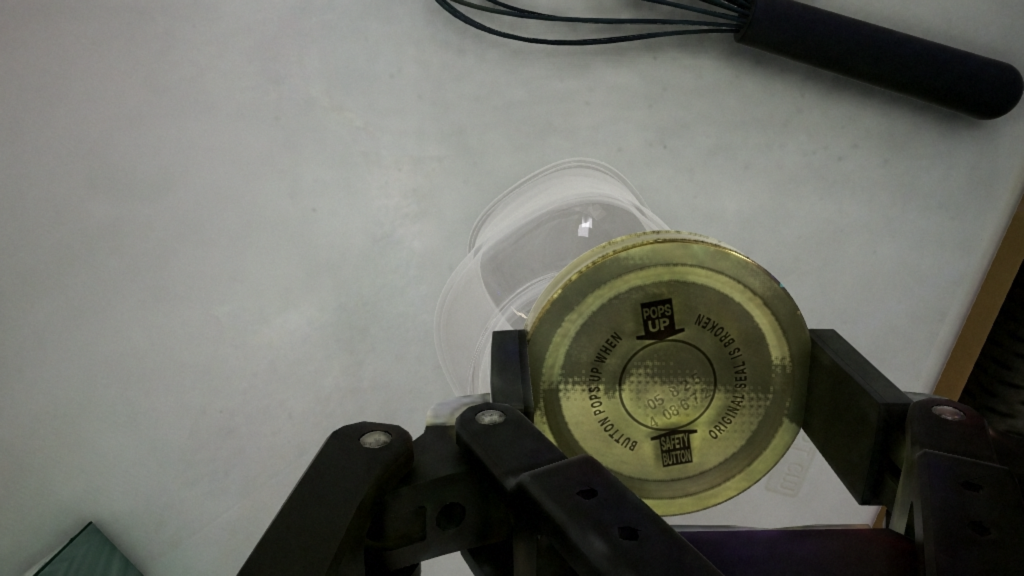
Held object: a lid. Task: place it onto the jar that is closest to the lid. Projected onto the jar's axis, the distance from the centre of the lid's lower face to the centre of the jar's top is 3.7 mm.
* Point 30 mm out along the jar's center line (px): (603, 462)
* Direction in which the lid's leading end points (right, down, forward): [-0.02, -0.26, 0.97]
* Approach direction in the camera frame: [0.04, -0.26, 0.97]

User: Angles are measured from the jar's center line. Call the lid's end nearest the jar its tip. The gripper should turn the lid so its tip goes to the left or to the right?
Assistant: So the tip goes to the right.

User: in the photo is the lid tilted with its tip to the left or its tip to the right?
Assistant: left
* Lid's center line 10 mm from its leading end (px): (666, 385)
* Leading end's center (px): (656, 368)
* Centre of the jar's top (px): (592, 401)

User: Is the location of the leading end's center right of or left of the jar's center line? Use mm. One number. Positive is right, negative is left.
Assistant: 16.5

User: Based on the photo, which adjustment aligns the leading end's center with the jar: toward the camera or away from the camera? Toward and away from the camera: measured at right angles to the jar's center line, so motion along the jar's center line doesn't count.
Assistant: Away
